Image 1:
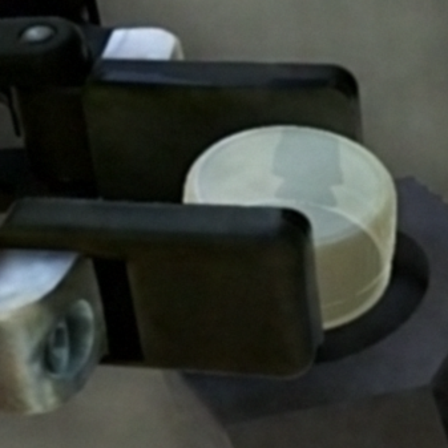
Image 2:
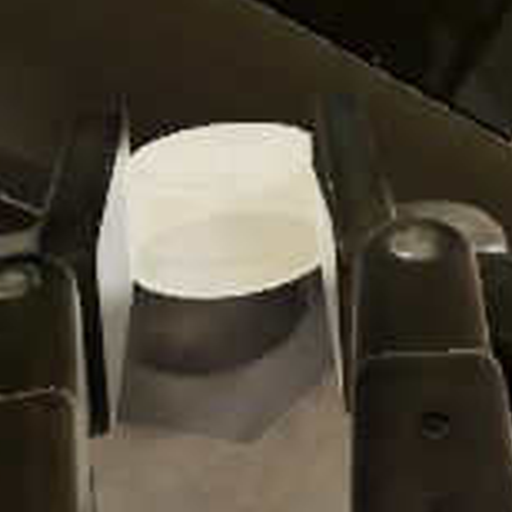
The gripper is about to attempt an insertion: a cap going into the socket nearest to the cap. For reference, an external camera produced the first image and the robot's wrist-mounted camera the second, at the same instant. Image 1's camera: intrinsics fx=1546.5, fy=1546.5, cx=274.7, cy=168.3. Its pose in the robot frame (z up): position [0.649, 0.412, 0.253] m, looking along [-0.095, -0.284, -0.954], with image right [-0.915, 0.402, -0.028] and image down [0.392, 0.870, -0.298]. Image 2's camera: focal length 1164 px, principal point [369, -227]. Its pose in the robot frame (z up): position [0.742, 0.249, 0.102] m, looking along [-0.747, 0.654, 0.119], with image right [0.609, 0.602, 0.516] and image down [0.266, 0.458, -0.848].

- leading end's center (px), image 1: [286, 262]
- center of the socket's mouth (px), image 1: [325, 290]
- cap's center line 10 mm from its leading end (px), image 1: [290, 202]
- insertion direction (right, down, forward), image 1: [0.28, 0.79, 0.54]
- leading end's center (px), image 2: [230, 250]
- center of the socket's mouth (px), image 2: [207, 288]
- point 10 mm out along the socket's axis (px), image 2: [203, 228]
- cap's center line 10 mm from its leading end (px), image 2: [225, 174]
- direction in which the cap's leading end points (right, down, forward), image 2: [0.06, 1.00, 0.02]
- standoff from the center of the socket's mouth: 8.1 mm
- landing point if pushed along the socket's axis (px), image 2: [232, 299]
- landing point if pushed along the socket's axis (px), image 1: [303, 309]
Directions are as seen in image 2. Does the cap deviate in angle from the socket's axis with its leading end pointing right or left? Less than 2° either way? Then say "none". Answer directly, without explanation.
none
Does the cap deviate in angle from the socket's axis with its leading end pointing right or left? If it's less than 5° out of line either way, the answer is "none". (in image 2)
none
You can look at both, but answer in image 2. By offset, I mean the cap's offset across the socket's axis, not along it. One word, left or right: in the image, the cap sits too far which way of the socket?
right
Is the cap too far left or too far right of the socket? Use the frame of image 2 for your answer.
right
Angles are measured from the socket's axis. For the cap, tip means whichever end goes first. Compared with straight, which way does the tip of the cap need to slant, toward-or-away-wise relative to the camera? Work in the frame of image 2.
Away from the camera
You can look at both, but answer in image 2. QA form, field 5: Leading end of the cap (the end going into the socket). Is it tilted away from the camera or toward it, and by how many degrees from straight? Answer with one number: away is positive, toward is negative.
-18.9°
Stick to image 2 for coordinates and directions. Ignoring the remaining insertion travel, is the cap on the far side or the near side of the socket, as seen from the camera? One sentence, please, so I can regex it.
It is on the near side.
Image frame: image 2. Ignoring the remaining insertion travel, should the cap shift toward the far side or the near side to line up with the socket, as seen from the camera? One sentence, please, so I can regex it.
It should shift toward the far side.
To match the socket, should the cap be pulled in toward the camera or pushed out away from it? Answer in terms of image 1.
Pushed out
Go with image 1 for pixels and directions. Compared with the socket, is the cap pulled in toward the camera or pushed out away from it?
Pulled in
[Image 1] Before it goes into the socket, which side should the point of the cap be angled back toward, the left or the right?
It should be angled back toward the right.
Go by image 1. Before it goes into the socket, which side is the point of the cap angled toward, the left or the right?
It's angled toward the left.
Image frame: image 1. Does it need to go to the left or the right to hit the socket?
right
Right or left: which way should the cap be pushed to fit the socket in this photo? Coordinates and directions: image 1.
It should be pushed to the right.
